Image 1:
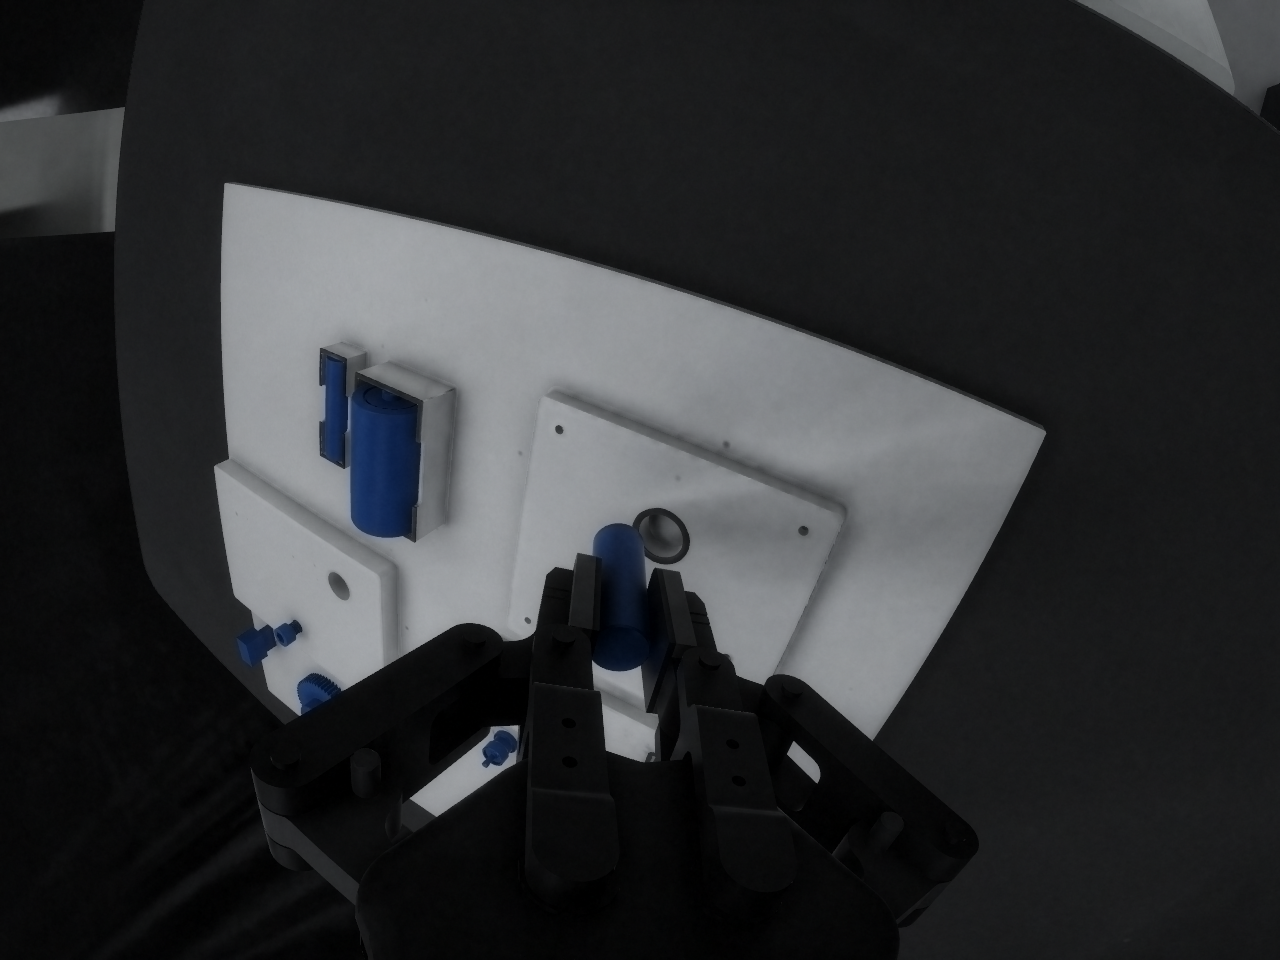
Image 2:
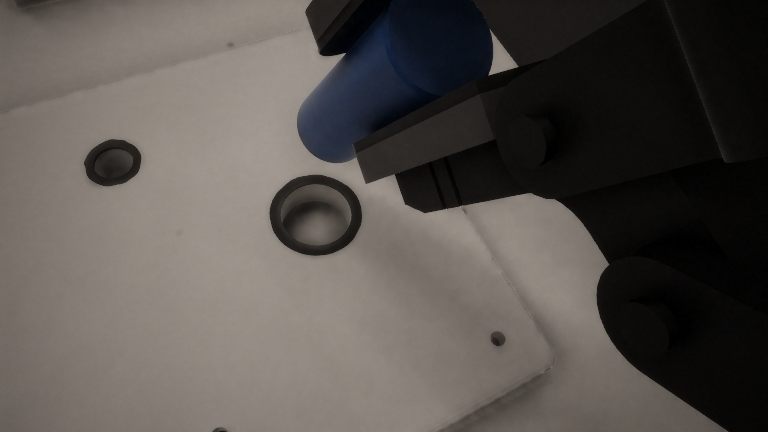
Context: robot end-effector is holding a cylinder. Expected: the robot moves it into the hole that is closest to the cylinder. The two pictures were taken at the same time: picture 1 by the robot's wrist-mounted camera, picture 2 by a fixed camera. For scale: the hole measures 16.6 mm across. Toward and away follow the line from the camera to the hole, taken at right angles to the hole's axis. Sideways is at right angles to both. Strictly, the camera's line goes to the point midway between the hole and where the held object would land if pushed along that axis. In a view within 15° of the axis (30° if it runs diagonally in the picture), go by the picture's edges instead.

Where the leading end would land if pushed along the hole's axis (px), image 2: (328, 183)

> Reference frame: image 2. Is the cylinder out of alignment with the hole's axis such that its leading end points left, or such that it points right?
Left
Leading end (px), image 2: (333, 125)
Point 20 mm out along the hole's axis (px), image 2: (319, 167)

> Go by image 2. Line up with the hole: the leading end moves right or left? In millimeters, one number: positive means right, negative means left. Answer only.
-2.4

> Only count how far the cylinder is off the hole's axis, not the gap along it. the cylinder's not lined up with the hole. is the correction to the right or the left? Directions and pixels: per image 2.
to the left

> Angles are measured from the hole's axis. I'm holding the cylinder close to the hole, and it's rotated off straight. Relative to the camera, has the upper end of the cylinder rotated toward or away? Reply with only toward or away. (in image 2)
toward
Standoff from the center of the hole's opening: 23.3 mm
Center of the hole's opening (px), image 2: (316, 213)
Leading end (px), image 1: (618, 544)
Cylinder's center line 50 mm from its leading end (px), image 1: (619, 649)
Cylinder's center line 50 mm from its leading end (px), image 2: (441, 40)

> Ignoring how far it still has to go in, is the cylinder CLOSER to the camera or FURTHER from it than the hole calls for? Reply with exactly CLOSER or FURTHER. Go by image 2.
FURTHER

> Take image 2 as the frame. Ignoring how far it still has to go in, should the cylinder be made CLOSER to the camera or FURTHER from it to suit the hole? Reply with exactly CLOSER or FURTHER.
CLOSER
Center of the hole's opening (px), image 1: (660, 536)
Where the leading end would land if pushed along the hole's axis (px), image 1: (648, 514)
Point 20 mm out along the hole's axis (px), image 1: (636, 563)
